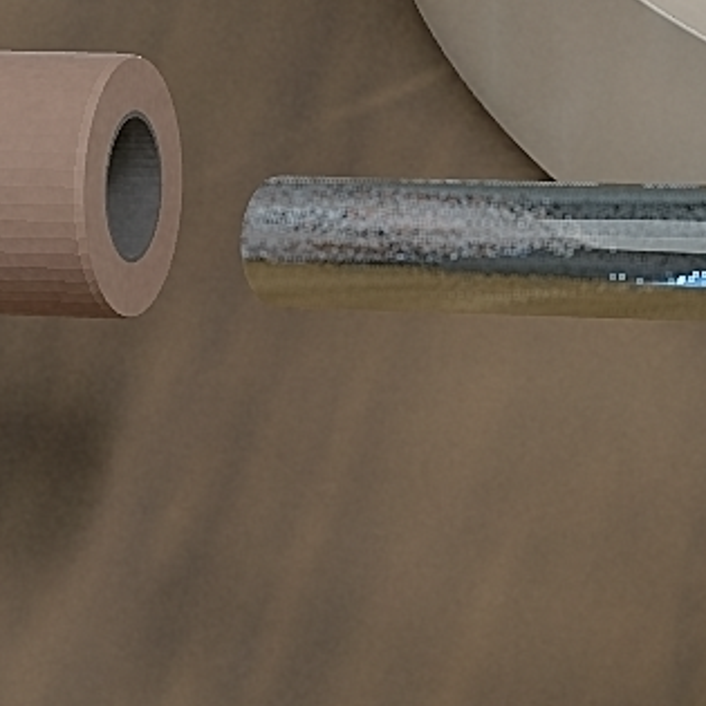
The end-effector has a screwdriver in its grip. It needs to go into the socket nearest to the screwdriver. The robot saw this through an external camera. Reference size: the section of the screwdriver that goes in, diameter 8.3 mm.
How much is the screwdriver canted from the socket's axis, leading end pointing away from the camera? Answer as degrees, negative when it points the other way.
13
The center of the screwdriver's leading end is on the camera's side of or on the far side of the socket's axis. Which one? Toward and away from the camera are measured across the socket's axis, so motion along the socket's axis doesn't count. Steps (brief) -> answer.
Leading end at [276, 241], socket at [133, 186]
Gap along the axis ≈ 12.2 mm
Pushed straight in, it lands at [98, 236]
Its miss has a component of 33.7 px towards the camera
Scale that way ≈ 5.91 px/mm
Offset = 33.7 / 5.91 = 5.7 mm
=> Camera's side
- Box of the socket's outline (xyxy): [107, 116, 159, 256]
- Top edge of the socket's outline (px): [135, 116]
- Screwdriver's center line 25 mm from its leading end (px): [612, 250]
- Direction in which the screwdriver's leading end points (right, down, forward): [-0.81, 0.00, 0.58]
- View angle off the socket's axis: 68°
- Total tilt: 13°
